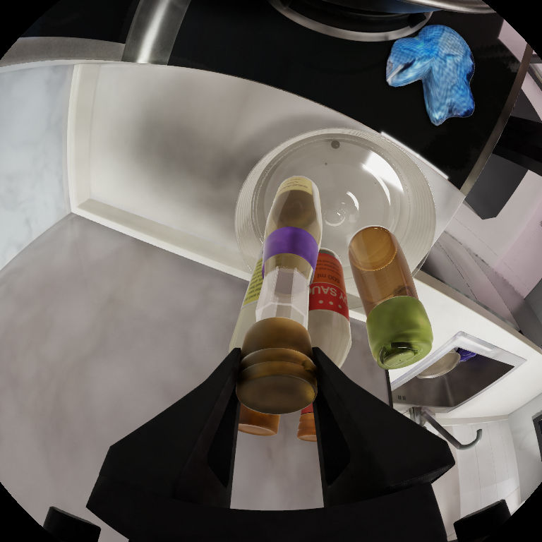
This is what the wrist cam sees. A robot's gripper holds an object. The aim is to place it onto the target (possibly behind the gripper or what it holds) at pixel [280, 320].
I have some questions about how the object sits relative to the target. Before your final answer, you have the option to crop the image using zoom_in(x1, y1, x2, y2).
zoom_in(200, 260, 370, 430)
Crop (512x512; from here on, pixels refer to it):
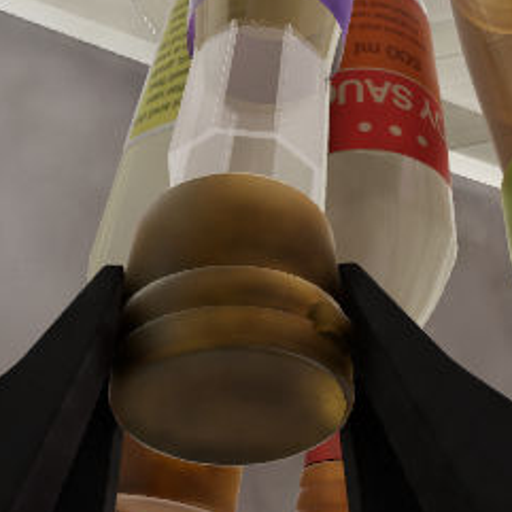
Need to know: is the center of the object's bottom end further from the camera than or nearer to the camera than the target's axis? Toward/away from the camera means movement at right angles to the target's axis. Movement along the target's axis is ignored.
further
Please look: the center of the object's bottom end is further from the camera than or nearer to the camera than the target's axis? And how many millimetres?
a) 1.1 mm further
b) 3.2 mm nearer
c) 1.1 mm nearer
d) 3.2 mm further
d
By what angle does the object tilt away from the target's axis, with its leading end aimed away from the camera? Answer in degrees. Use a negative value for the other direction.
11
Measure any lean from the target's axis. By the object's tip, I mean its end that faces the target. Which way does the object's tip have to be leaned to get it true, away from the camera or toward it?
Toward
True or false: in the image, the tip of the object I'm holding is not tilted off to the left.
False
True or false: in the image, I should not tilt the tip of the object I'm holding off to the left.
True
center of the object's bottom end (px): (232, 248)
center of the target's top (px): (243, 183)
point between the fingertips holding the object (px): (230, 293)
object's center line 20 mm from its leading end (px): (231, 340)
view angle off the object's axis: 44°
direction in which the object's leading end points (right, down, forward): [0.02, -0.46, 0.89]
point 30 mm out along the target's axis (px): (219, 333)
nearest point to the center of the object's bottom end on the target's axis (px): (235, 237)
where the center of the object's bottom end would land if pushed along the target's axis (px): (241, 194)
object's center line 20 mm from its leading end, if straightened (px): (215, 352)
